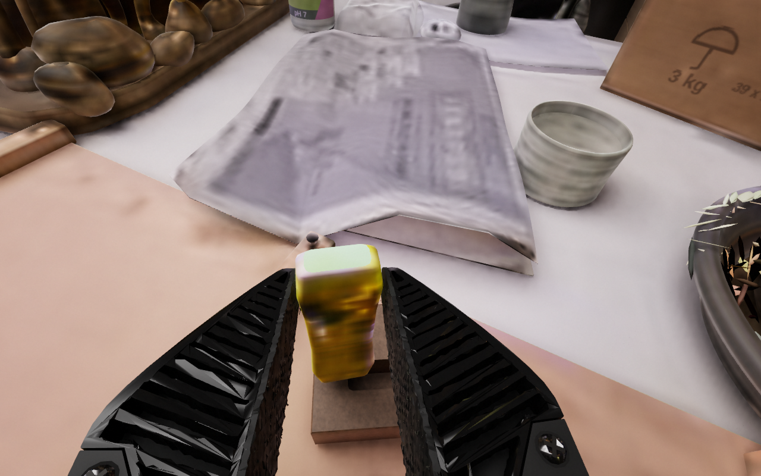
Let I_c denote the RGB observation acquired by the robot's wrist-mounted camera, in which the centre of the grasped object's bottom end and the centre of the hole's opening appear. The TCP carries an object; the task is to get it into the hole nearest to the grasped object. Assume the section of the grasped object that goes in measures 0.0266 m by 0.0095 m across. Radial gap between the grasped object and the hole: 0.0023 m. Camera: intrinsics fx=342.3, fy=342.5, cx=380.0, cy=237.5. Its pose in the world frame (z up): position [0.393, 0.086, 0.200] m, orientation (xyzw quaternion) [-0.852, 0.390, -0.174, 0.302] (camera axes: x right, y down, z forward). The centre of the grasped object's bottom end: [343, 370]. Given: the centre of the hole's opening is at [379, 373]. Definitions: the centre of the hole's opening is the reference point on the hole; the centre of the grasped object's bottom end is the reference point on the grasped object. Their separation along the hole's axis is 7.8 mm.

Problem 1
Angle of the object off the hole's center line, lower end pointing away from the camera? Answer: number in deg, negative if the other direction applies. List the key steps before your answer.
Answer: Lower end at [343, 370]
50 mm back along its center line: [341, 330]
If it were straight, that would be at [340, 320]
The difference has a component of 9.5 px towards the camera
At about 2.62 px/mm, that's 9.5 / 2.62 = 3.6 mm
Its back end leans asin(3.6 / 50) = 4° that way, so its lower end points away from the camera
=> +4

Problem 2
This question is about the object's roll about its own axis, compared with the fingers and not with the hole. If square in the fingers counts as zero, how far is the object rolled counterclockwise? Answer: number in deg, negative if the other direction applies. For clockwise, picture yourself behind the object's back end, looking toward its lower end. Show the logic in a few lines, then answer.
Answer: Across its lower end, its midline runs from [319, 374] to [367, 366]
Square in the fingers, that would run from [319, 371] to [367, 369]
So it's rolled about 7° counterclockwise
=> +7

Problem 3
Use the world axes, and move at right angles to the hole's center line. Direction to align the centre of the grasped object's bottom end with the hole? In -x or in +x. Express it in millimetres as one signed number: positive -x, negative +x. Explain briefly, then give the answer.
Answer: Move right ≈ 17.1 mm, along [0.62, -0.78, 0.00]
Move away from the camera ≈ 1.8 mm, along [0.78, 0.62, 0.00]
x: 17.1 × 0.62 + 1.8 × 0.78 = 12.0 mm
=> -12.0

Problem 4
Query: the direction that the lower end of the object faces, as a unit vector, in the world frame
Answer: [0.05, 0.05, -1.00]

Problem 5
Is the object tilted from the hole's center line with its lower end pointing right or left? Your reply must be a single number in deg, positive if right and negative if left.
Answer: -1

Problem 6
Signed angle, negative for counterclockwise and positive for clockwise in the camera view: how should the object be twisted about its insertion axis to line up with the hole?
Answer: 7°

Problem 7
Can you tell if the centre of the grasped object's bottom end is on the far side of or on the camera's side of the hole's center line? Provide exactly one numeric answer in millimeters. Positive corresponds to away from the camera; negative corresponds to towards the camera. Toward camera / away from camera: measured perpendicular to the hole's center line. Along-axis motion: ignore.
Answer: -1.8

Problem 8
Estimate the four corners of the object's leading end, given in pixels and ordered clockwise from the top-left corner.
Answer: [318, 365], [365, 357], [368, 375], [320, 384]

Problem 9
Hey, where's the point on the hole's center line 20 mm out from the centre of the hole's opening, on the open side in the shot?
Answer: [381, 358]

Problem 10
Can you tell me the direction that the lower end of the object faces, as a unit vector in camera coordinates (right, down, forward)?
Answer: [-0.07, 0.59, 0.80]

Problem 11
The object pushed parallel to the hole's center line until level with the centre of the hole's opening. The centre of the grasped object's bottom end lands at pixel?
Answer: [344, 376]
